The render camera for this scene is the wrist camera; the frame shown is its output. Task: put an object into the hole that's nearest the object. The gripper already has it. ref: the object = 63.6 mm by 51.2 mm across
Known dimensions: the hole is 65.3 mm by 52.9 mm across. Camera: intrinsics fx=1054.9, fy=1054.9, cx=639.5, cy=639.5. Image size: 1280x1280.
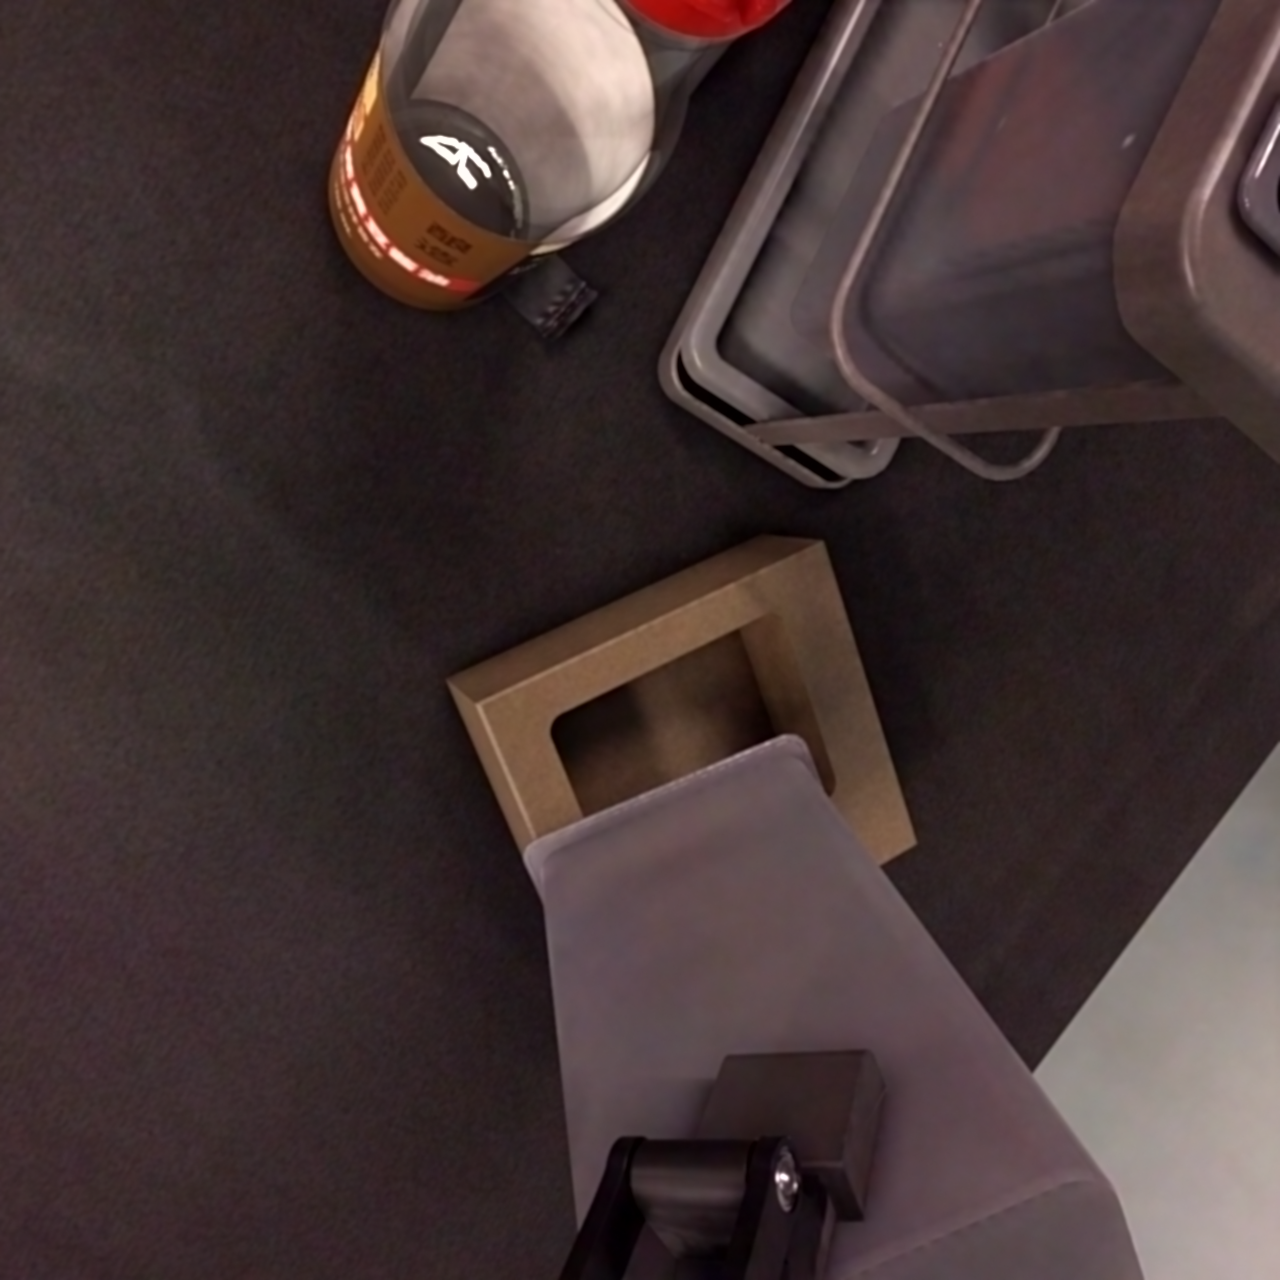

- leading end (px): (700, 886)
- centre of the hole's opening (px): (701, 759)
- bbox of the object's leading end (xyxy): [517, 726, 872, 1037]
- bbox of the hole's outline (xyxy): [544, 607, 840, 913]
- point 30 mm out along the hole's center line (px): (760, 792)
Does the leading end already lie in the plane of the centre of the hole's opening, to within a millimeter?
no
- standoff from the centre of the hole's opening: 31 mm
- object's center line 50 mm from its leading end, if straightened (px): (825, 989)
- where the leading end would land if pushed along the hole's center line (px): (645, 840)
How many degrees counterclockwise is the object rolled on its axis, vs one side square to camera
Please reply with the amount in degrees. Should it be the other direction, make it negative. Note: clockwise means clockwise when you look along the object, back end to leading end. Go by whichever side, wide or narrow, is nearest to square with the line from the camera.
1
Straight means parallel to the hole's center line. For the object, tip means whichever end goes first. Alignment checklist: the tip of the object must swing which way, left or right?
left
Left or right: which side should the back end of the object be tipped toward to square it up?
Right
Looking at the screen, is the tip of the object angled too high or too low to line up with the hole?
Too high
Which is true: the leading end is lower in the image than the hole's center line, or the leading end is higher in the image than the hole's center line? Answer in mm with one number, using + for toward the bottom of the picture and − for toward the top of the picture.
19
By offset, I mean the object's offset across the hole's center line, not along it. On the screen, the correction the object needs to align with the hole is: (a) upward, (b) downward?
(a) upward
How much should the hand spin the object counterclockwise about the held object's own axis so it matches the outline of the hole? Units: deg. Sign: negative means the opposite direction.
-2
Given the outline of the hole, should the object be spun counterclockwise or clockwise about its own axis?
clockwise
